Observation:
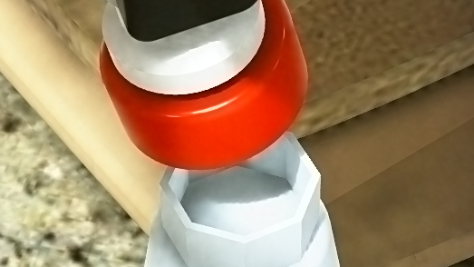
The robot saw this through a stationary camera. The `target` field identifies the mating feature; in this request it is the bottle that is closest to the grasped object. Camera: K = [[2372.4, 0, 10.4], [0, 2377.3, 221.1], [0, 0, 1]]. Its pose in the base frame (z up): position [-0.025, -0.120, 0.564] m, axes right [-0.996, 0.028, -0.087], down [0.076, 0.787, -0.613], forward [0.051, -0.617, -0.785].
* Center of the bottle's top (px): (239, 179)
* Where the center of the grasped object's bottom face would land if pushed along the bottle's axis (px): (213, 139)

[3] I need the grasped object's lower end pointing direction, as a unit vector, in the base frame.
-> [-0.20, -0.06, -0.98]

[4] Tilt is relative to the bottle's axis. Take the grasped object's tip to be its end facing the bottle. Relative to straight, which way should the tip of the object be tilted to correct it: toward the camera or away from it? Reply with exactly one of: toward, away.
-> toward

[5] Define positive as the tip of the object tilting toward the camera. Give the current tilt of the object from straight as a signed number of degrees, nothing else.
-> -4.4
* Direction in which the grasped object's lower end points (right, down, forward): [0.29, 0.53, 0.80]

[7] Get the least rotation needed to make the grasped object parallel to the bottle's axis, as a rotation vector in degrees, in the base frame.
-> [4, -12, 0]
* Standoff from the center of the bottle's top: 13.3 mm
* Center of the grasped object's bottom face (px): (212, 89)

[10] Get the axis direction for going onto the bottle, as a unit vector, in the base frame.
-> [0.00, 0.00, -1.00]
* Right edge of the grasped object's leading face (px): (307, 75)

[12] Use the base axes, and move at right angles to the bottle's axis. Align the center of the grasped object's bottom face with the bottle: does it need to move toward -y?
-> No

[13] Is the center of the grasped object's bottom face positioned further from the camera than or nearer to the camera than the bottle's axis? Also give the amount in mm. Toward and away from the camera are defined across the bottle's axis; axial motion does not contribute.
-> Further, 9.0 mm
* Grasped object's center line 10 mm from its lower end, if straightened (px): (211, 50)

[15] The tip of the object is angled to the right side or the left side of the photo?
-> It is angled to the right side.

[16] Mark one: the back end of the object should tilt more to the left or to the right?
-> right
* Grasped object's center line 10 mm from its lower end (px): (199, 54)

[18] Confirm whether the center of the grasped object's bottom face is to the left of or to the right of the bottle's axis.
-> Left

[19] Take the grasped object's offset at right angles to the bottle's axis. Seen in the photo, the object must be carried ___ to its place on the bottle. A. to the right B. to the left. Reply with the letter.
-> A
